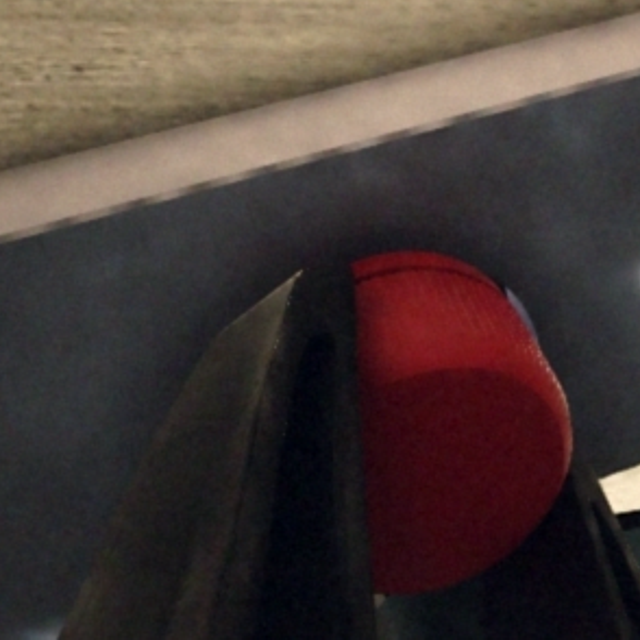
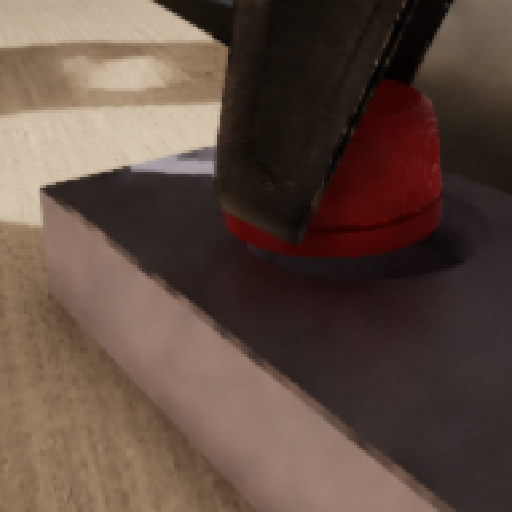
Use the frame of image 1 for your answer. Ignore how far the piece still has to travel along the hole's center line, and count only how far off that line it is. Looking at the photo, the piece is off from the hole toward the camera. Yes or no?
Yes

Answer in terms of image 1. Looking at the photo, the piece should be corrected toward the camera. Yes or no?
No
